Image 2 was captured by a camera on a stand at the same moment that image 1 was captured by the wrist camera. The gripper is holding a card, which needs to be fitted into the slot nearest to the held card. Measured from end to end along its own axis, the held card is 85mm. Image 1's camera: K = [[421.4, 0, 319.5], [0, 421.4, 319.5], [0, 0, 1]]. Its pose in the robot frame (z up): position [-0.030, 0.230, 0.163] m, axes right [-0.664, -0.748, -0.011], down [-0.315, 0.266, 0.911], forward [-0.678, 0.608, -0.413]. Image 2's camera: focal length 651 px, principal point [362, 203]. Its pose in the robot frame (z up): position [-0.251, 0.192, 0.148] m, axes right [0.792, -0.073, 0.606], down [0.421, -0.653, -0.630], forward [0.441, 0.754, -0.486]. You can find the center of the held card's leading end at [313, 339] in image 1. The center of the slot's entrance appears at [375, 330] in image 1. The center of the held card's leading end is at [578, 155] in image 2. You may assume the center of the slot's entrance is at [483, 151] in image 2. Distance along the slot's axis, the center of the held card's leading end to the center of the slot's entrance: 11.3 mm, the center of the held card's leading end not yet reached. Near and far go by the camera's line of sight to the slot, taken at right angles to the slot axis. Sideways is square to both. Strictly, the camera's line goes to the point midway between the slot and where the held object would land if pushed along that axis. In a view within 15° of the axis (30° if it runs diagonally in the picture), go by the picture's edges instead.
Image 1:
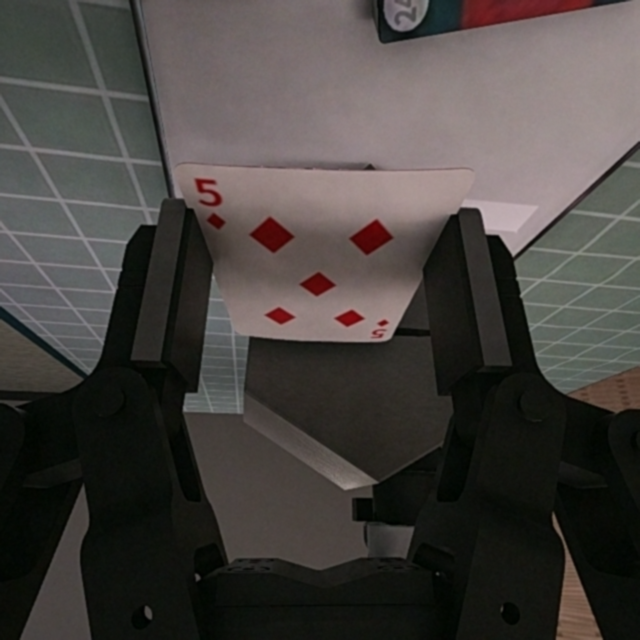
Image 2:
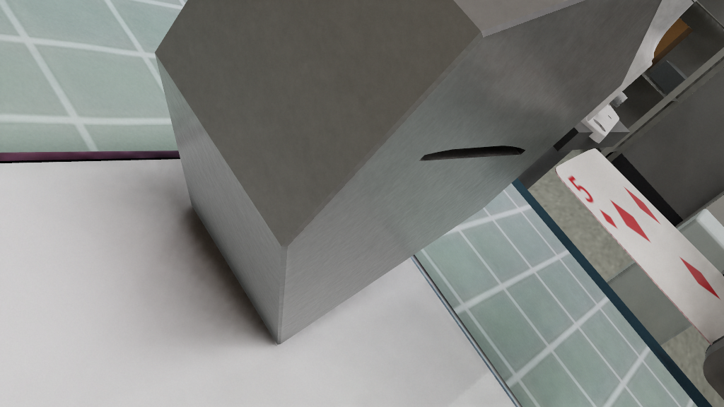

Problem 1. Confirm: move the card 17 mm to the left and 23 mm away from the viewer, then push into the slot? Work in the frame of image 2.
Not yet. That move goes the wrong way. Swing the card's back end 2.7° to the left and 6.2° toward the viewer, pivoting on its leading end. Move the card 17 mm to the left and 23 mm toward the viewer. Then push it straight in.
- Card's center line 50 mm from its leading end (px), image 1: [319, 269]
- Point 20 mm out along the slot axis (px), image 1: [391, 309]
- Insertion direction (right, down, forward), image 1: [-0.16, 0.41, 0.90]
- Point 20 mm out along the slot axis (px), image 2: [535, 215]
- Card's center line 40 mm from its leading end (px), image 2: [689, 271]
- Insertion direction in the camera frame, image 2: [-0.56, -0.77, 0.31]
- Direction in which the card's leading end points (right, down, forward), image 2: [-0.63, -0.75, 0.22]
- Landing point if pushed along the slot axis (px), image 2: [551, 124]
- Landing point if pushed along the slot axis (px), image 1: [308, 349]
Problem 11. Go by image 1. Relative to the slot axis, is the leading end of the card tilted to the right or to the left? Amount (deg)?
Right, 5.4°
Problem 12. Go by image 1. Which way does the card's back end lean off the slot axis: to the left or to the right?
Left
